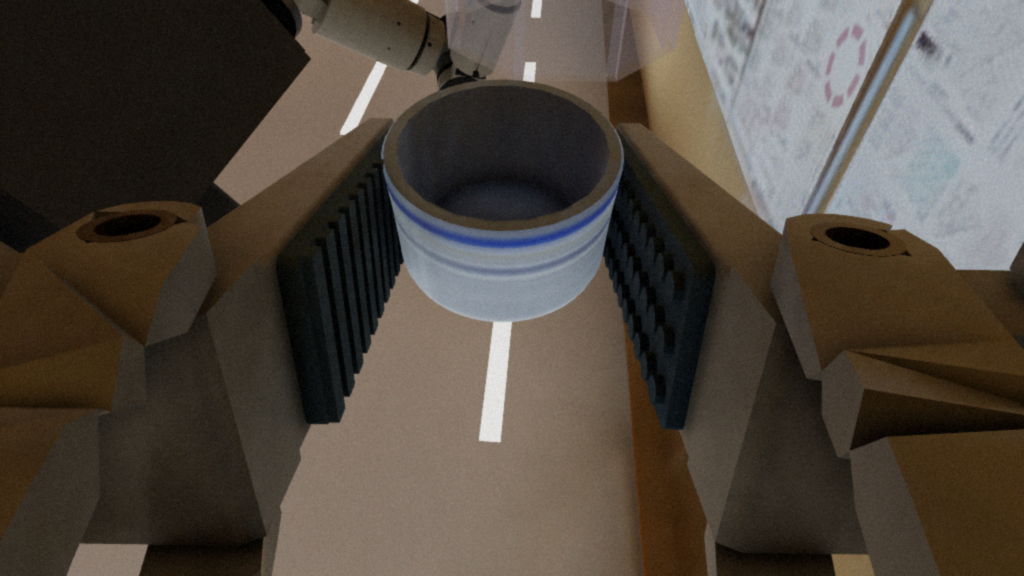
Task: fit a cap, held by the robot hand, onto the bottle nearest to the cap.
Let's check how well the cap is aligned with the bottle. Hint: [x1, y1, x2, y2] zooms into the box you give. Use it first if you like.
[240, 0, 790, 550]
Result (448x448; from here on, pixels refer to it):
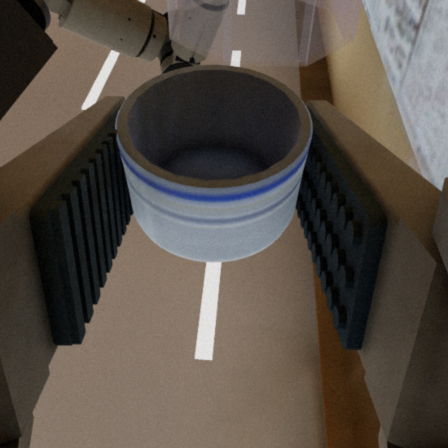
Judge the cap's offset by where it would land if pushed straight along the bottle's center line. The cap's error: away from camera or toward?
Toward the camera.
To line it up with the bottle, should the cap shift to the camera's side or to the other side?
the other side
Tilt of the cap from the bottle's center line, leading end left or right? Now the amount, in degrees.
right, 1°
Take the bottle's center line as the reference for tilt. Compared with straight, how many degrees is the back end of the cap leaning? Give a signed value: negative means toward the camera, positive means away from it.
+5°
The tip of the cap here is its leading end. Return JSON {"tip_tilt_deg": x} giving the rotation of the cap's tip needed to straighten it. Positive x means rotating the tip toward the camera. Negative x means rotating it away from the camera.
{"tip_tilt_deg": -5}
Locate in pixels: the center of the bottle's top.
[261, 24]
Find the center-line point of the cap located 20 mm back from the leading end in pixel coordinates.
[214, 197]
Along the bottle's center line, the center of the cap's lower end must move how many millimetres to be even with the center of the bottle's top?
15 mm
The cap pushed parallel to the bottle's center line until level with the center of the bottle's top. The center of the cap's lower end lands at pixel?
[213, 29]
